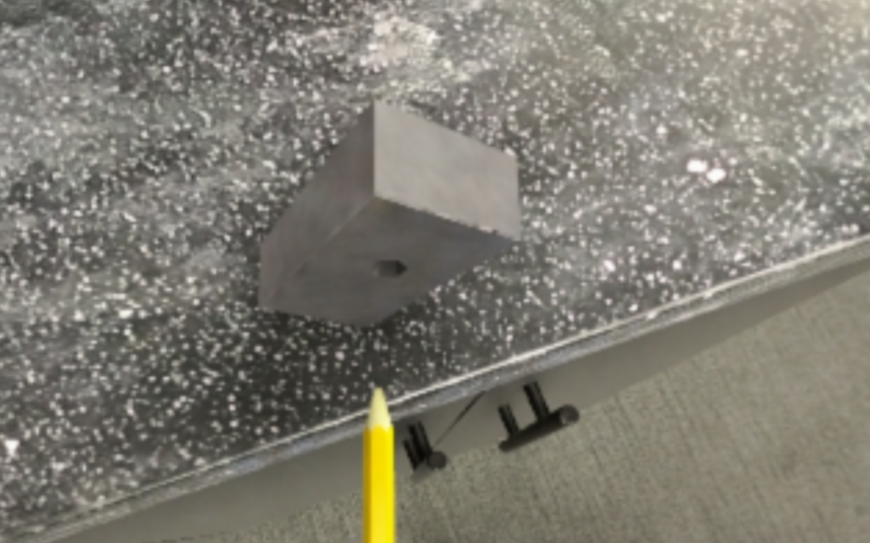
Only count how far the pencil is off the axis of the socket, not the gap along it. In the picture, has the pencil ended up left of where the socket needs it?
Yes

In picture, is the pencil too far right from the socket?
No

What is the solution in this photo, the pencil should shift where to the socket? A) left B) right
B

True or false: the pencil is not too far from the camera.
False
